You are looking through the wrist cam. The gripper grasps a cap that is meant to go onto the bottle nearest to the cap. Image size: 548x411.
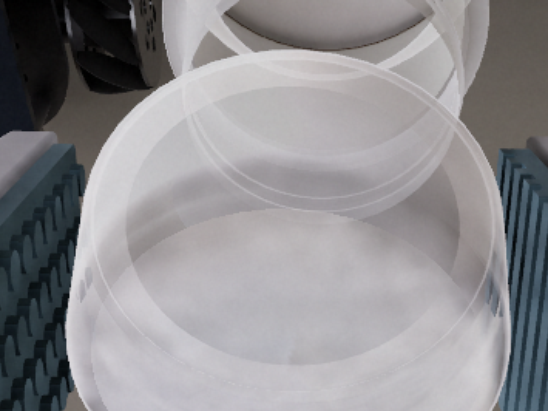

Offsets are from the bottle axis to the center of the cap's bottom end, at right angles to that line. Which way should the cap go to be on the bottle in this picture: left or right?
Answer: right
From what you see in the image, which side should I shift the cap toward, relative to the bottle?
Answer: The right
